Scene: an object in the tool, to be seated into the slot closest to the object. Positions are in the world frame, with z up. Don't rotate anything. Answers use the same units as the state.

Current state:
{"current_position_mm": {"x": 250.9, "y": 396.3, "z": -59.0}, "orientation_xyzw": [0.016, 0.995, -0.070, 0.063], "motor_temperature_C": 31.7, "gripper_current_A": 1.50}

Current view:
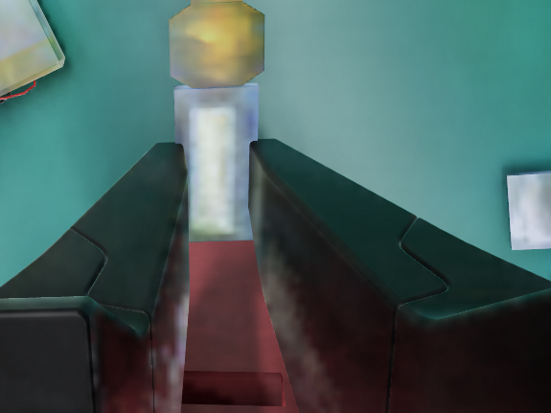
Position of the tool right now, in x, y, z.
{"x": 250.9, "y": 396.3, "z": -59.0}
